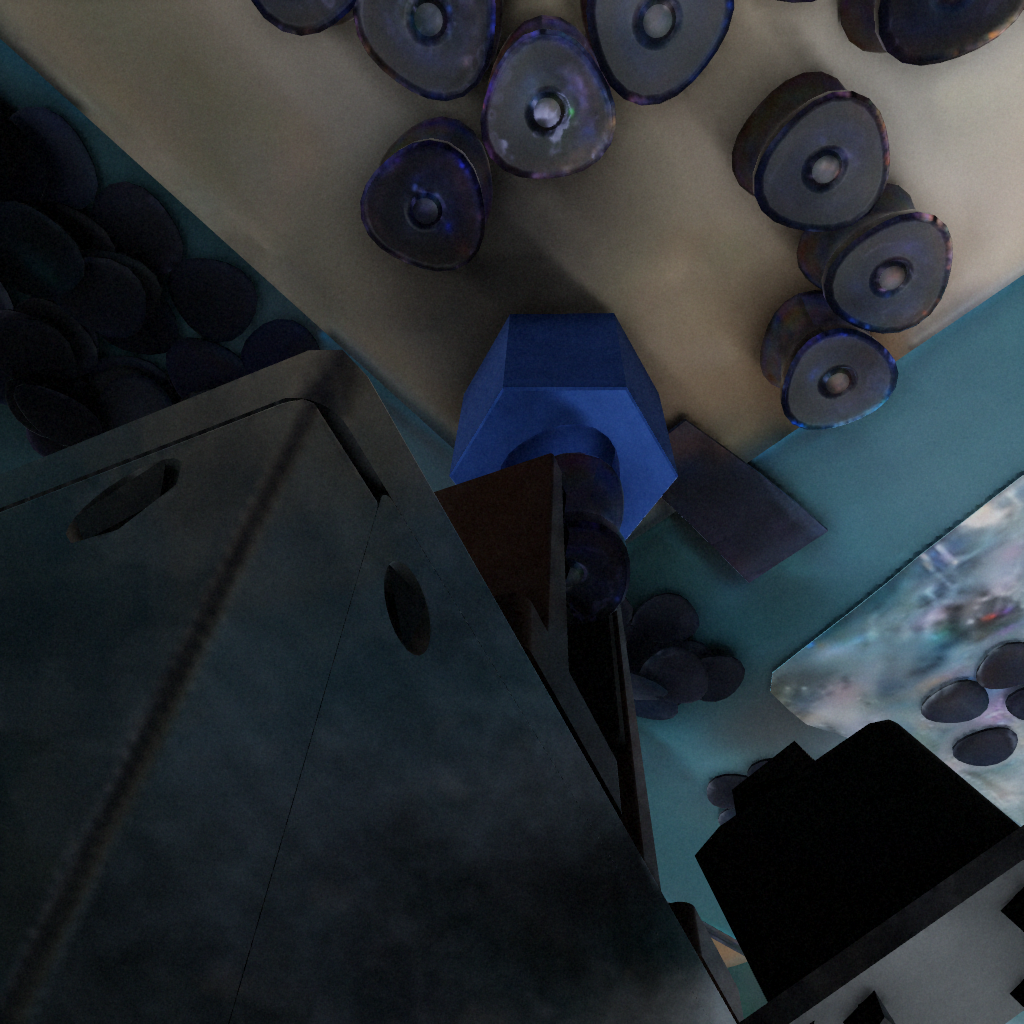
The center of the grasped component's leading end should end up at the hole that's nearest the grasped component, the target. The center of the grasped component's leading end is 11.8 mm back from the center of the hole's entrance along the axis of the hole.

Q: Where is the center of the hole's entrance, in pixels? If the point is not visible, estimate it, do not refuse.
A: (563, 477)
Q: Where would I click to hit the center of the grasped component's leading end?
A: (564, 504)
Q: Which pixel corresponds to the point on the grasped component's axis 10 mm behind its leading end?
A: (565, 537)
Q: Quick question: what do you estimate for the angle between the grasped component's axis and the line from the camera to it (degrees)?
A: 36°
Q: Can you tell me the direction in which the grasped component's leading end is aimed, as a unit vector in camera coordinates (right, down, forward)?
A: [0.04, -0.60, 0.80]
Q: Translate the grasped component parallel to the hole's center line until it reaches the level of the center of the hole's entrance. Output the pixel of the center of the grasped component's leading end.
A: (563, 469)
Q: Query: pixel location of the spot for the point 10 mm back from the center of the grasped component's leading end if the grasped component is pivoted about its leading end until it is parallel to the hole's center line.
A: (565, 536)
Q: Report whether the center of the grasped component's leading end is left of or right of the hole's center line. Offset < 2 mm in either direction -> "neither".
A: neither
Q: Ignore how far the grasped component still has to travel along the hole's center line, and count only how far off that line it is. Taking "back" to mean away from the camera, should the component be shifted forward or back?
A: back
